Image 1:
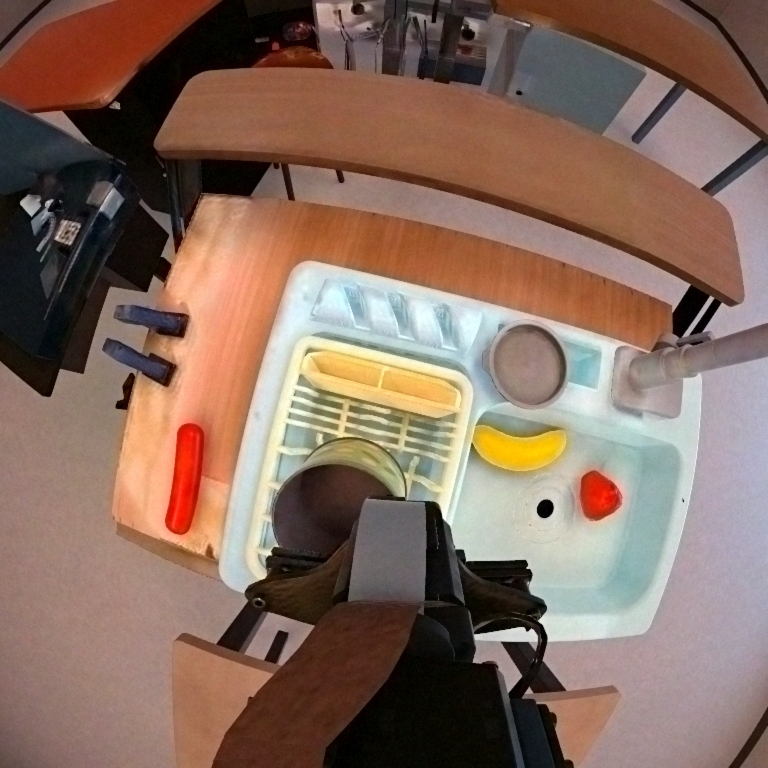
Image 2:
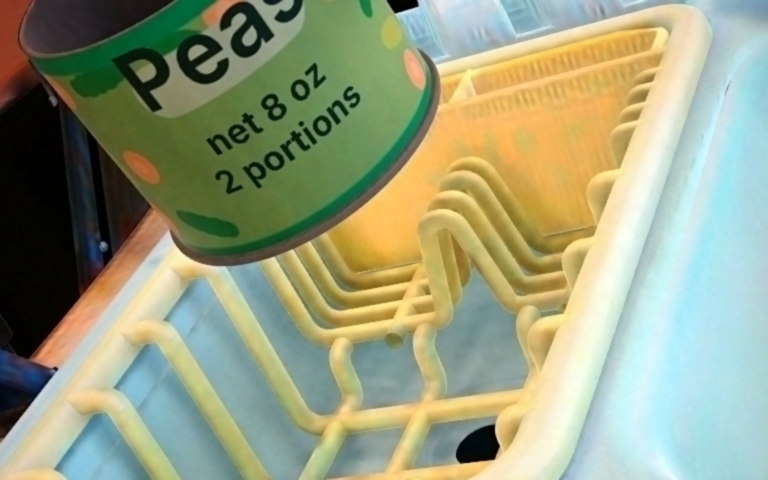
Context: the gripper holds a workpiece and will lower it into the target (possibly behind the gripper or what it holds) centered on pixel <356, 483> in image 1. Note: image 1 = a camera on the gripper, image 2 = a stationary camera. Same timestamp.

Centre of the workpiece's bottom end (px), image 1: (351, 490)
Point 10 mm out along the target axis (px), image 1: (355, 485)
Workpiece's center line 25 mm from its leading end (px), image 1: (345, 504)
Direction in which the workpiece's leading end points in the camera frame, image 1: [0.04, -0.04, 1.00]
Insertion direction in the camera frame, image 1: [-0.03, 0.12, 0.99]
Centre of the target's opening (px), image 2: (363, 245)
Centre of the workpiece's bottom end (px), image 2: (303, 152)
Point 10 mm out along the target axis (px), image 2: (343, 208)
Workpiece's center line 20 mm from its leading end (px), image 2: (252, 82)
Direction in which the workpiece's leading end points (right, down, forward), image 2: [0.50, 0.69, 0.53]
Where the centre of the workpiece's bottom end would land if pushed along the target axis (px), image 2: (355, 250)
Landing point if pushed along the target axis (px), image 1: (353, 484)
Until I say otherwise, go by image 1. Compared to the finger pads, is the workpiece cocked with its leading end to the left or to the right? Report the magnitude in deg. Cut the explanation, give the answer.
1 degree left
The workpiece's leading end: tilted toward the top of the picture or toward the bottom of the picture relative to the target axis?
Up
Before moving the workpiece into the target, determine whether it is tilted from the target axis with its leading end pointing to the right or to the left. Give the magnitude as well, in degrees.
4 degrees right
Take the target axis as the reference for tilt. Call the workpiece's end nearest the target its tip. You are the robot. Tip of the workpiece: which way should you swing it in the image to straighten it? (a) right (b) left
b
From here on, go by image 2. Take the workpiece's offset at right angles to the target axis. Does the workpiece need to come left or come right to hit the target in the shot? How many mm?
Right, 2.0 mm
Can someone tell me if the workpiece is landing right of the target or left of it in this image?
It's landing left of it.
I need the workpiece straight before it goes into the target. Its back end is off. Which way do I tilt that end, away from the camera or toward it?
Away from the camera.
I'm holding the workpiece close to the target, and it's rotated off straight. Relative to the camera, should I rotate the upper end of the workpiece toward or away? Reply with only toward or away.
away
